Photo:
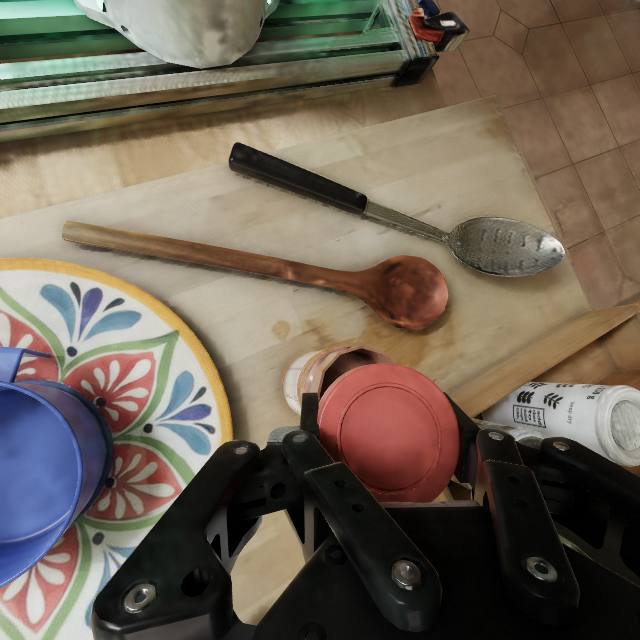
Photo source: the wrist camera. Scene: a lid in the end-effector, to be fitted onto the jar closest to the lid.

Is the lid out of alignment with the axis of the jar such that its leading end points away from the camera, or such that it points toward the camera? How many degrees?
away, 14°
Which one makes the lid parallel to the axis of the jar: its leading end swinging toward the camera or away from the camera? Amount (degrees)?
toward, 14°
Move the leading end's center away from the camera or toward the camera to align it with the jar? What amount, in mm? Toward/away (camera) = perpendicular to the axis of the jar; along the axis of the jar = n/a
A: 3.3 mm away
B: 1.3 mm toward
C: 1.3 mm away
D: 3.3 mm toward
C
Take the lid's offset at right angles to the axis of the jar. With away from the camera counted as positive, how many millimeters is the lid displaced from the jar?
-1.3 mm
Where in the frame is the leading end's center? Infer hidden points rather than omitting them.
(379,430)
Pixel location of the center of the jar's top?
(363,393)
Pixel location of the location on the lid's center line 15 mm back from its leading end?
(386,434)
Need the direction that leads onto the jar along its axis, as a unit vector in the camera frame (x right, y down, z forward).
[-0.26, 0.14, 0.95]
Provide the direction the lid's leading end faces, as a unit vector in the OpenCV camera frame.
[-0.03, 0.20, 0.98]
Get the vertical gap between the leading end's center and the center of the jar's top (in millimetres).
29.1 mm
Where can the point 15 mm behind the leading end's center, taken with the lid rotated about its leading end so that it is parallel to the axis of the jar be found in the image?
(395,436)
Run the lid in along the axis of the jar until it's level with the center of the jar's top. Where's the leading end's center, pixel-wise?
(354,421)
